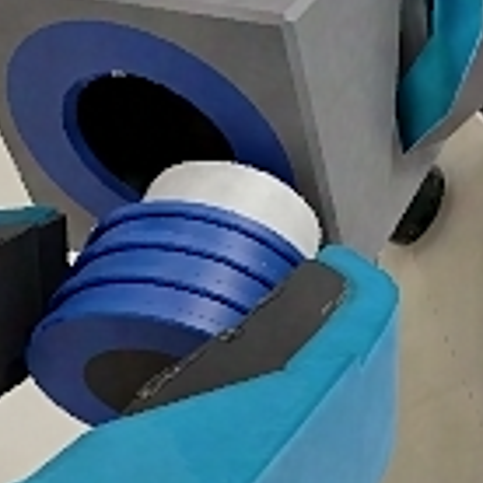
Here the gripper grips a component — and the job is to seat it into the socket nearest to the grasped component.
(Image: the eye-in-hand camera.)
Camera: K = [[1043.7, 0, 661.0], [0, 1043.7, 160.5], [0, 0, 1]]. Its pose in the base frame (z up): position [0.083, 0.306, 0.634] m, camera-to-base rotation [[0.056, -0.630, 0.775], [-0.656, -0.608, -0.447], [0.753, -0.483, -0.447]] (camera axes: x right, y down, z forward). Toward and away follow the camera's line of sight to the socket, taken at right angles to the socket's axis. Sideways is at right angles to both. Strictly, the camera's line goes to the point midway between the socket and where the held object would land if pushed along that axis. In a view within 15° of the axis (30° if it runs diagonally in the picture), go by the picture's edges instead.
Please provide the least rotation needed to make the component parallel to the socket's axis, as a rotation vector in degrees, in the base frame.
[1, -3, -10]

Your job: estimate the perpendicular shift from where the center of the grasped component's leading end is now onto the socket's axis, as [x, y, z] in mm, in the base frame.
[2.4, 18.8, -6.0]

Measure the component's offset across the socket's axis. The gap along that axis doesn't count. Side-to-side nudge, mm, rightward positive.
-19.5 mm

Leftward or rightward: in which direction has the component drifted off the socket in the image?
Rightward

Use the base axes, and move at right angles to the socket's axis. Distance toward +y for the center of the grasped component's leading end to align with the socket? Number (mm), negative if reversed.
+18.8
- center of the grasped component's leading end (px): (237, 216)
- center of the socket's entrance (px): (152, 150)
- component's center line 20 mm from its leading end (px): (200, 299)
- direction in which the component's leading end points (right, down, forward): [0.04, -0.70, 0.71]
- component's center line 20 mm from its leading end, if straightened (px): (179, 290)
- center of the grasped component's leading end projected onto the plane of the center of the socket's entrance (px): (247, 202)
